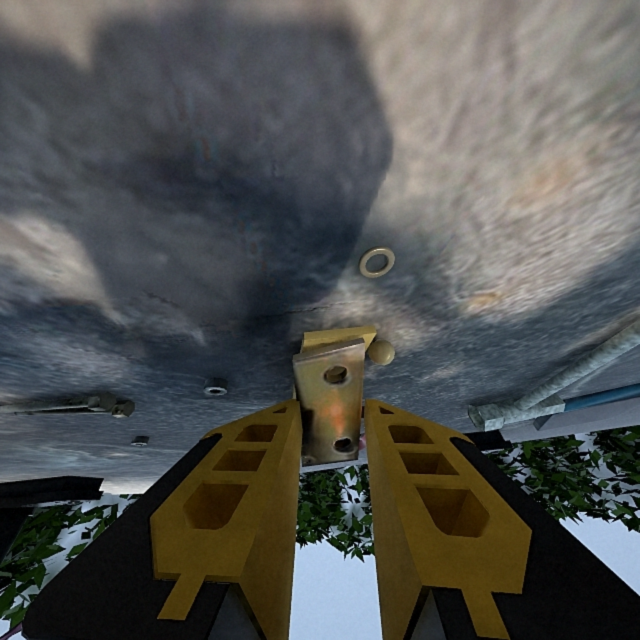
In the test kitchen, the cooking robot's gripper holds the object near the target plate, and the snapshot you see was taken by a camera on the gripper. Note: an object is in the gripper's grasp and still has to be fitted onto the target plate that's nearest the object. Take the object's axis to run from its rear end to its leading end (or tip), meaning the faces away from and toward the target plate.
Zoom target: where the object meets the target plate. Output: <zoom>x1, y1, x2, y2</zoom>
<zoom>220, 300, 460, 540</zoom>
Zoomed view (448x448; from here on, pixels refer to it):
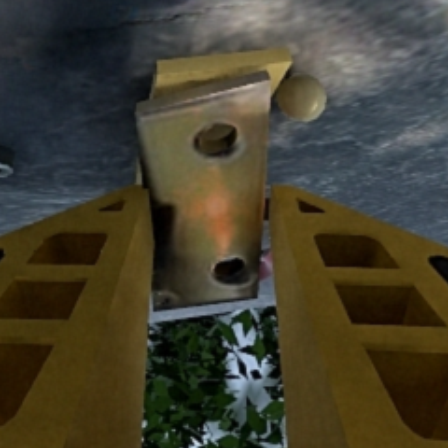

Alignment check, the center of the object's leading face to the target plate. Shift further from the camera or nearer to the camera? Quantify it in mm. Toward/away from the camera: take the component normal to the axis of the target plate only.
Further, 0.4 mm

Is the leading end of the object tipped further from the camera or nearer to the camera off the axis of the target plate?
Further

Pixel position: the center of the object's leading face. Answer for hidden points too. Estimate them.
(202, 201)

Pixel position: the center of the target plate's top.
(195, 141)

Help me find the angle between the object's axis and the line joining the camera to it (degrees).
48 deg

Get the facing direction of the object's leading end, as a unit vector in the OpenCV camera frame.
[-0.02, -0.42, 0.91]

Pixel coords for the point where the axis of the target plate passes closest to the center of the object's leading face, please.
(202, 202)

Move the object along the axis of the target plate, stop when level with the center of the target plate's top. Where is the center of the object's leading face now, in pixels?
(194, 140)
